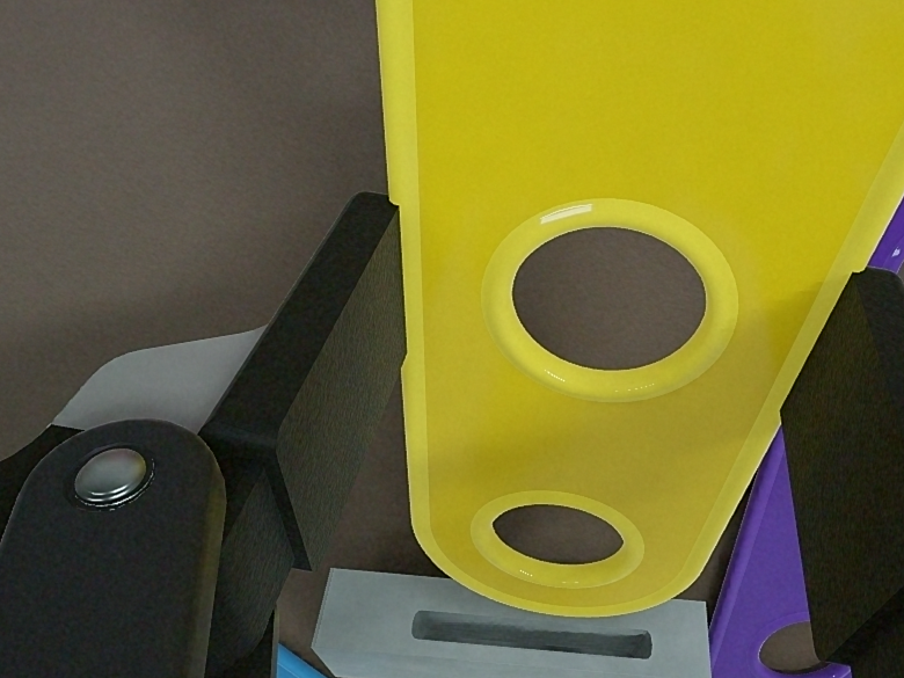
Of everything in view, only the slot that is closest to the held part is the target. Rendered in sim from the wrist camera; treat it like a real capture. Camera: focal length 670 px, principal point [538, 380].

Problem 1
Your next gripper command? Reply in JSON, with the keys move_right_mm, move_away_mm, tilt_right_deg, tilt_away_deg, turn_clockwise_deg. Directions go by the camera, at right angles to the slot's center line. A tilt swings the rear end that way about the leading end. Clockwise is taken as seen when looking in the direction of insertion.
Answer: {"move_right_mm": -0.5, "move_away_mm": -2.4, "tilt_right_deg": 1, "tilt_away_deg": -10, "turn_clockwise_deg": -5}
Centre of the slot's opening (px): [532, 634]
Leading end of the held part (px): [542, 605]
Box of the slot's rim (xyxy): [409, 609, 652, 659]
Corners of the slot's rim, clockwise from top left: [414, 609], [651, 630], [652, 659], [409, 638]
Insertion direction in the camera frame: [-0.07, 0.57, 0.82]
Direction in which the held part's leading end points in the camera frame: [-0.10, 0.70, 0.71]
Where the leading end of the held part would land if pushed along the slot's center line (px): [537, 624]
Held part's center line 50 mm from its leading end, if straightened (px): [568, 501]
